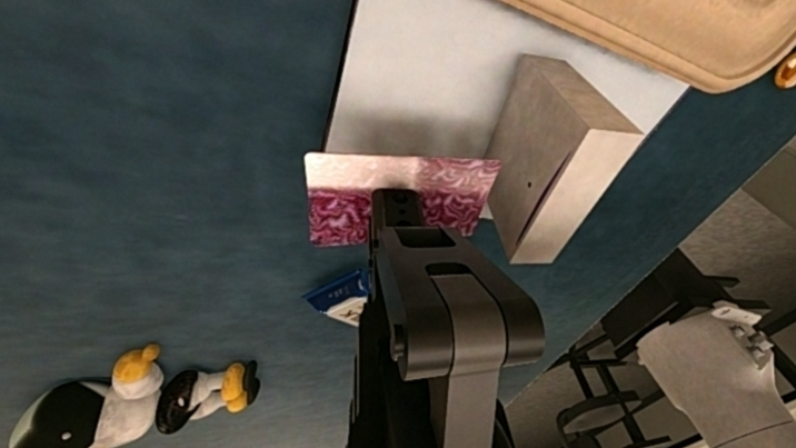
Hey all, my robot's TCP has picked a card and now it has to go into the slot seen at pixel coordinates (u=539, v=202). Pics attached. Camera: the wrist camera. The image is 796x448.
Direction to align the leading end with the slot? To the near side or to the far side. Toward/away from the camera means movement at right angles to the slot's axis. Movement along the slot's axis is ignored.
near side
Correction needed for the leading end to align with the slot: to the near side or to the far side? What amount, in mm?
near side, 19 mm
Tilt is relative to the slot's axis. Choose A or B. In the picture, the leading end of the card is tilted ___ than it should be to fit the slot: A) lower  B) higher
B
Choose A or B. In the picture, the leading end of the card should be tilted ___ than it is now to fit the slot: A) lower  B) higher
A
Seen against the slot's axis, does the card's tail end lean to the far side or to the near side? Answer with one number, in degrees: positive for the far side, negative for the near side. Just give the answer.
-0.1
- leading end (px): (485, 200)
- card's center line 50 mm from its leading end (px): (391, 201)
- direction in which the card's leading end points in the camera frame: [0.96, 0.02, 0.29]
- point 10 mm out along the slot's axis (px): (520, 202)
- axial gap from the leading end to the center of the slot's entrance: 20 mm
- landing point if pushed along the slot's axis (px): (519, 202)
